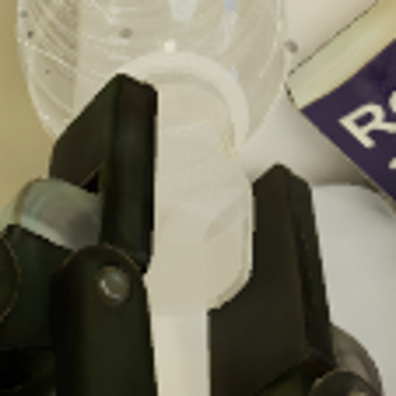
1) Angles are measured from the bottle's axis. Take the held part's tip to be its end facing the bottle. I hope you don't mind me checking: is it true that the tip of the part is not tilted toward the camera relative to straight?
No
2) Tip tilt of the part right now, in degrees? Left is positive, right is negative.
-10°
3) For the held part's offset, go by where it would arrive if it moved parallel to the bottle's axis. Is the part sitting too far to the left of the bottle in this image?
Yes
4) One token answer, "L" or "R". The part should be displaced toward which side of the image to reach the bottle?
R
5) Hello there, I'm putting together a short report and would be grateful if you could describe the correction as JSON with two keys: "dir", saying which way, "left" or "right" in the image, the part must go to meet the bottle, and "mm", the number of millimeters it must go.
{"dir": "right", "mm": 2.2}
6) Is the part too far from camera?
No
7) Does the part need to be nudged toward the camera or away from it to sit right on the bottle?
Away from it
